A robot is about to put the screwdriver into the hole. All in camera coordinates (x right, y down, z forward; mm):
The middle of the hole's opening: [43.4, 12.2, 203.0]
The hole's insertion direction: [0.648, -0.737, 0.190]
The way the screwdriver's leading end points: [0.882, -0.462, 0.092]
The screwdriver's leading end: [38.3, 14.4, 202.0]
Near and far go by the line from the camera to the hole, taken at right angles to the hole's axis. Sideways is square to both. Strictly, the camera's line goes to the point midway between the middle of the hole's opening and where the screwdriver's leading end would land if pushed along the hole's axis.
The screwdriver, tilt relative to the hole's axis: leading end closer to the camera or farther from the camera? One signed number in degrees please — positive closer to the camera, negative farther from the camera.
+1
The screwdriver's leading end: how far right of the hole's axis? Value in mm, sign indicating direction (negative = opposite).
-2
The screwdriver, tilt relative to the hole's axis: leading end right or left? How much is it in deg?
Right, 22°
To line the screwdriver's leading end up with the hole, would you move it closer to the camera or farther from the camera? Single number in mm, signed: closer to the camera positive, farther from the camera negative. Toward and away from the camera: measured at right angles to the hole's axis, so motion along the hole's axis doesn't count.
0
